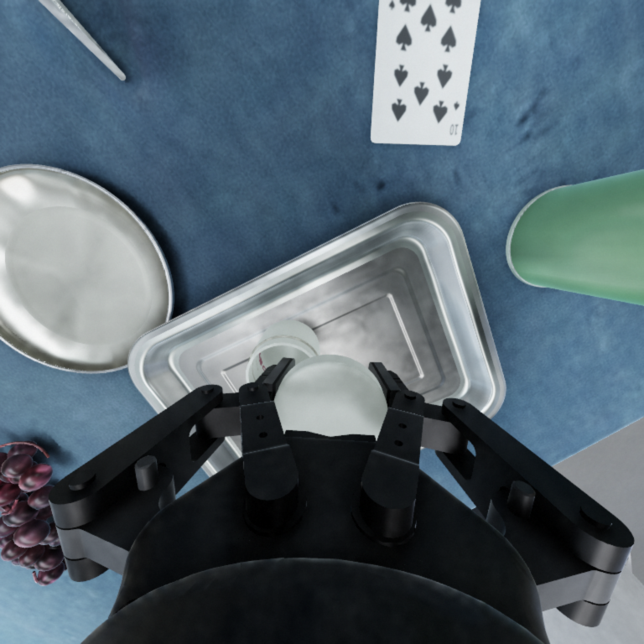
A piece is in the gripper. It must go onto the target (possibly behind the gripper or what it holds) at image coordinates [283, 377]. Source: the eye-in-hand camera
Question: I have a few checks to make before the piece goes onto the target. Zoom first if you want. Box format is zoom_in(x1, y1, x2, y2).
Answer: zoom_in(160, 210, 450, 500)
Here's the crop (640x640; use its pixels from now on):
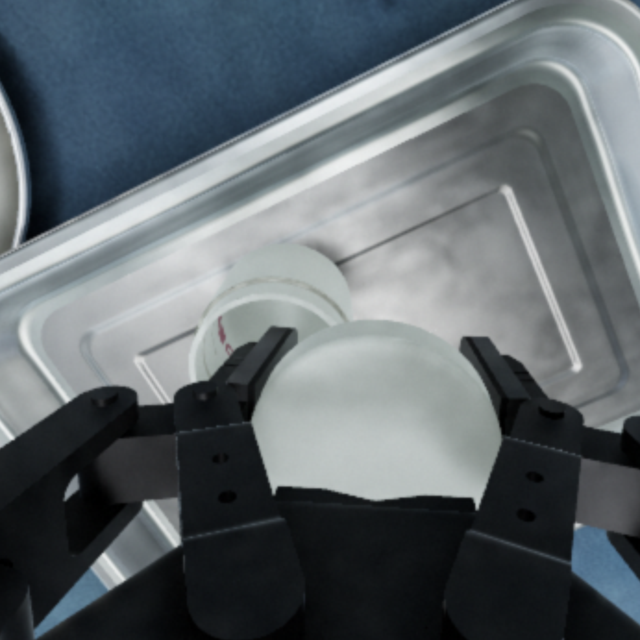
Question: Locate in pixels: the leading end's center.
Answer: (374, 430)
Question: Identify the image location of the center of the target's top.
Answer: (271, 370)
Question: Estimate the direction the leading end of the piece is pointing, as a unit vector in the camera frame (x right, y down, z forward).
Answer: [0.05, -0.23, 0.97]
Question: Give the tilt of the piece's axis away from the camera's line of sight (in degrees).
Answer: 32°
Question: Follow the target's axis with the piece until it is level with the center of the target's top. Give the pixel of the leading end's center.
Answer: (368, 363)
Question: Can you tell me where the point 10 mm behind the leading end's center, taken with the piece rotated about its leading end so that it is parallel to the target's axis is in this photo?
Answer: (377, 459)
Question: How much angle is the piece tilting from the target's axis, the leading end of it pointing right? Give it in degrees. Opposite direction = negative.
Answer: 5
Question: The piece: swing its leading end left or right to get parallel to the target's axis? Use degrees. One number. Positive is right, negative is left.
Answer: -5
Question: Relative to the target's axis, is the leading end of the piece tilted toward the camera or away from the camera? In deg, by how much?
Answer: Away, 4°
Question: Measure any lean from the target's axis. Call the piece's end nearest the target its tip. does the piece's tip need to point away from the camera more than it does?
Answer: no
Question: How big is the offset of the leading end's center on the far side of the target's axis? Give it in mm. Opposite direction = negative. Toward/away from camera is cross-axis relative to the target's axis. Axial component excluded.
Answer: -4
